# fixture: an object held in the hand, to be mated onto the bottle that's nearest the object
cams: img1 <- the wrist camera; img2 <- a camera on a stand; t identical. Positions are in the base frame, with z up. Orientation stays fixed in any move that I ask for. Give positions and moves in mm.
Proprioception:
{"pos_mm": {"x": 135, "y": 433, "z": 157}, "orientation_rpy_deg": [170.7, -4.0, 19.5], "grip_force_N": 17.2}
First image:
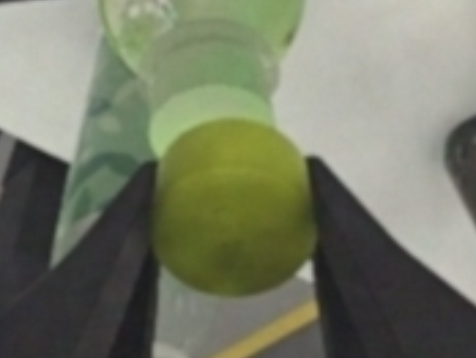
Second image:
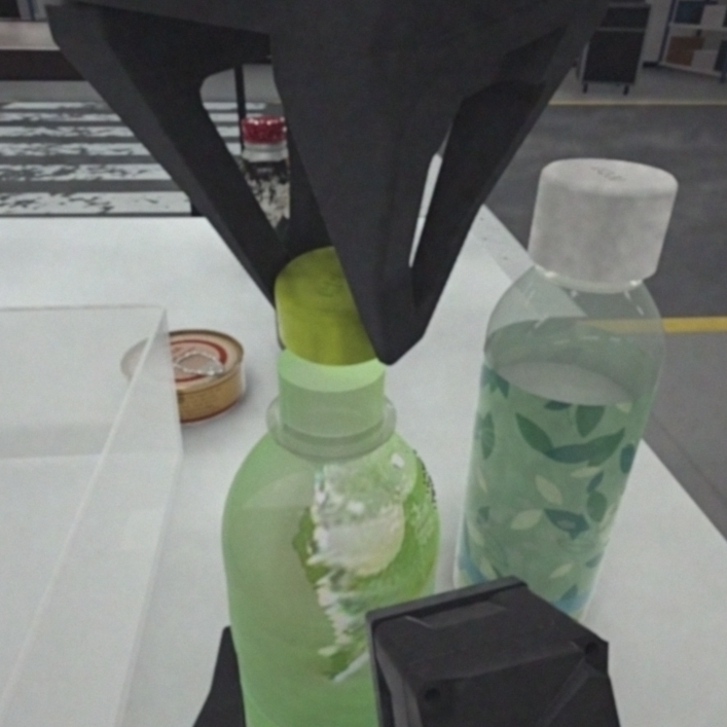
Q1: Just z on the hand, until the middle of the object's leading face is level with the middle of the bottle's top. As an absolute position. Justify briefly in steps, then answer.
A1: Now at {"x": 135, "y": 433, "z": 157}
Move by {"x": 0, "y": 0, "z": -6}
x: 135 + 0 = 135
y: 433 + 0 = 433
z: 157 - 6 = 151
=> {"x": 135, "y": 433, "z": 151}

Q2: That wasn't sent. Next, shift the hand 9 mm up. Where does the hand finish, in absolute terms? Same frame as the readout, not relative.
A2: {"x": 135, "y": 433, "z": 166}
